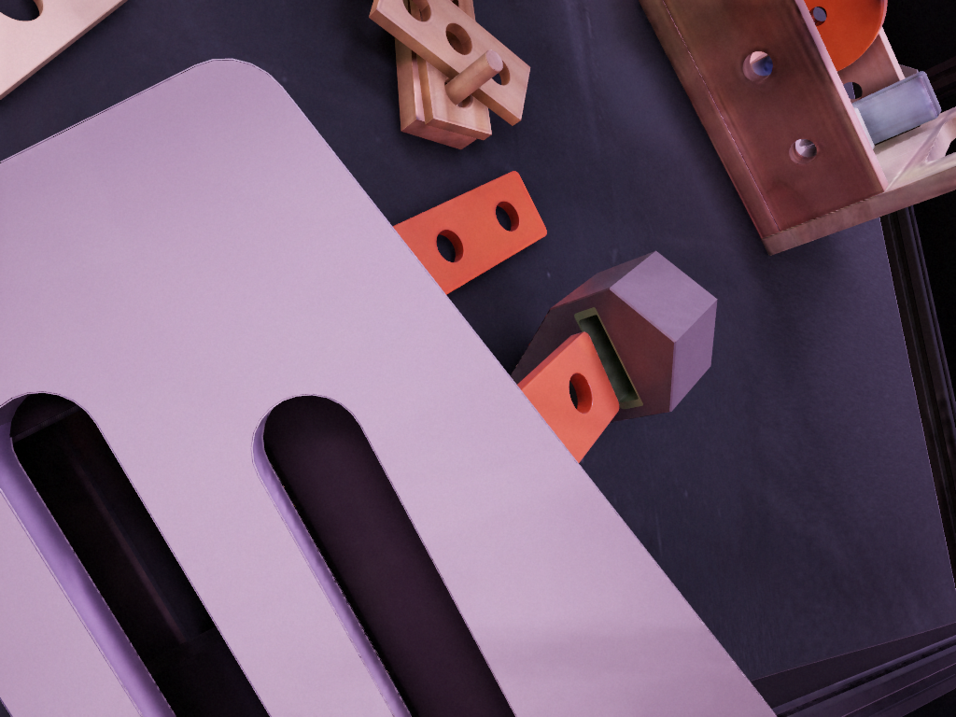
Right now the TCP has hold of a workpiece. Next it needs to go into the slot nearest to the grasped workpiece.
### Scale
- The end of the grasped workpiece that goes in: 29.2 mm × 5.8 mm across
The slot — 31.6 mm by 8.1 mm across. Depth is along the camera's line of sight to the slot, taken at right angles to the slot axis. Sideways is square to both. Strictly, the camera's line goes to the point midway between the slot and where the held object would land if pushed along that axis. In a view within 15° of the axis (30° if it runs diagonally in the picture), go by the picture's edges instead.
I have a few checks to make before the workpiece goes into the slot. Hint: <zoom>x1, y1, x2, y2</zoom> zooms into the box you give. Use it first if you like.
<zoom>480, 260, 700, 480</zoom>
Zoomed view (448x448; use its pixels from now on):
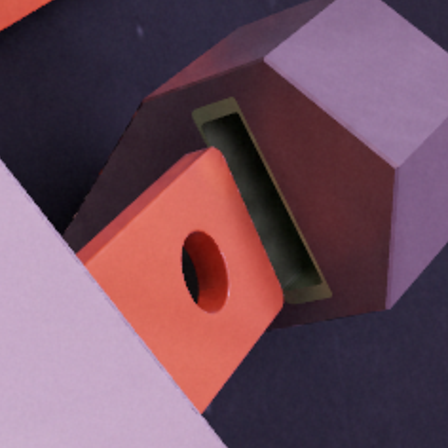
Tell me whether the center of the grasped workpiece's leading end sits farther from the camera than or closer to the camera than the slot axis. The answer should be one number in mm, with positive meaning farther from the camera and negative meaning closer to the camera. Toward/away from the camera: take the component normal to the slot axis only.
2.0
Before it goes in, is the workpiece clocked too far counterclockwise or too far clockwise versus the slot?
clockwise
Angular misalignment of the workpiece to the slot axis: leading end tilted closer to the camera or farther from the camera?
farther
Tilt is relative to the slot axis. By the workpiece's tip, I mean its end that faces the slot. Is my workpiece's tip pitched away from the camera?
Yes.
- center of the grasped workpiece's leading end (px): x=238, y=225
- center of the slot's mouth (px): x=261, y=203
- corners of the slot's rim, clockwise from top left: x=199, y=124, x=237, y=111, x=323, y=283, x=284, y=291
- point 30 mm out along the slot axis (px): x=163, y=295
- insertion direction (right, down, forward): [0.60, -0.45, 0.66]
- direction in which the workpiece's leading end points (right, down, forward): [0.51, -0.40, 0.76]
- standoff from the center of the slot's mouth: 5.3 mm
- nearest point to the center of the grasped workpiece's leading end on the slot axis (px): x=245, y=218
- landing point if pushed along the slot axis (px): x=254, y=210
